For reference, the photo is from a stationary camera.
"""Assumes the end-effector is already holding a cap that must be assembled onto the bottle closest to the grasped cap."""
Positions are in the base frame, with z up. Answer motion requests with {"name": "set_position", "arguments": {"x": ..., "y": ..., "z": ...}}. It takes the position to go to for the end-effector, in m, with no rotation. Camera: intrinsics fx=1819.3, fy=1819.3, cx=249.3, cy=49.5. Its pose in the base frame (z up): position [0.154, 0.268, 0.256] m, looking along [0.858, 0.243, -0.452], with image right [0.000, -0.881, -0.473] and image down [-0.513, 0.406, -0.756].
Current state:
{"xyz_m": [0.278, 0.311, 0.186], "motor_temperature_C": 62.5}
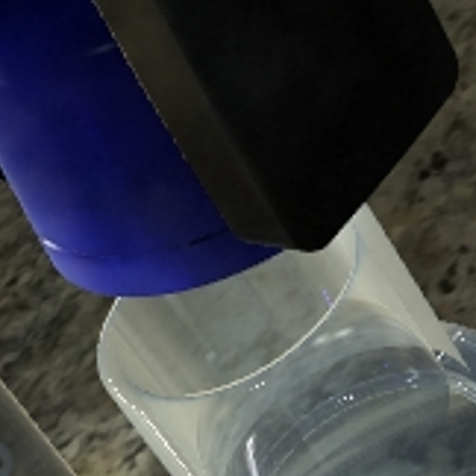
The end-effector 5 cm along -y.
{"name": "set_position", "arguments": {"x": 0.278, "y": 0.261, "z": 0.186}}
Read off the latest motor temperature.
62.5 C
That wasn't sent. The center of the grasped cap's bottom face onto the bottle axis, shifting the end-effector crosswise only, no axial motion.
{"name": "set_position", "arguments": {"x": 0.269, "y": 0.312, "z": 0.186}}
